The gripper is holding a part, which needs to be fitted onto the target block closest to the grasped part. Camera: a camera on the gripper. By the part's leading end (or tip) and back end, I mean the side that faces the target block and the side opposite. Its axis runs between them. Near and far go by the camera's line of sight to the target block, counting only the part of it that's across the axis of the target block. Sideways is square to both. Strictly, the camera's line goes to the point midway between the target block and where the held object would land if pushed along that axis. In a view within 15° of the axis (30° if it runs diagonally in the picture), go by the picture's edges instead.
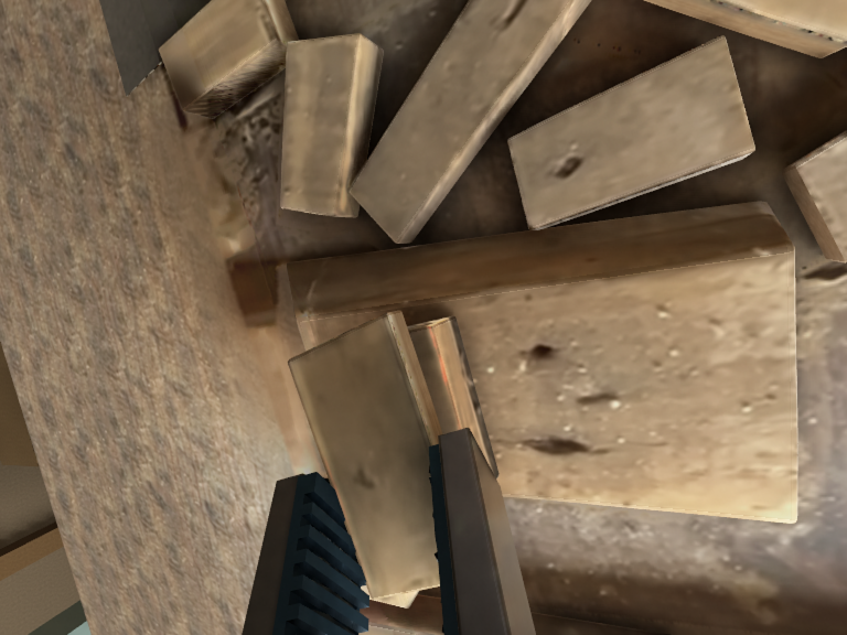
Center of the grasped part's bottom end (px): (392, 440)
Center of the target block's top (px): (412, 420)
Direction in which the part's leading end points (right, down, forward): [0.17, -0.07, 0.98]
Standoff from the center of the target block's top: 10.6 mm
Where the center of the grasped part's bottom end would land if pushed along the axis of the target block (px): (414, 422)
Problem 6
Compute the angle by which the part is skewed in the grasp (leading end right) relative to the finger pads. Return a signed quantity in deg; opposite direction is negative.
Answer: 0.3
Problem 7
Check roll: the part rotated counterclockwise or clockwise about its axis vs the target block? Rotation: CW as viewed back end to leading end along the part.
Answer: Counterclockwise
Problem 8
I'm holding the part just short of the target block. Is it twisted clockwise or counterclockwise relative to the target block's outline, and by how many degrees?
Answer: Counterclockwise, 3.7 degrees.
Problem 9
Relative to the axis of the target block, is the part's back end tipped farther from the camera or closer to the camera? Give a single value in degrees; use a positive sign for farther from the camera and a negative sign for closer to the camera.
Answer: -15.4
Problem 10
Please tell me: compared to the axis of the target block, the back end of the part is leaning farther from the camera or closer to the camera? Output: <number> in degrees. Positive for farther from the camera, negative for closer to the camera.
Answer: -15.4
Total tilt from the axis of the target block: 16.4°
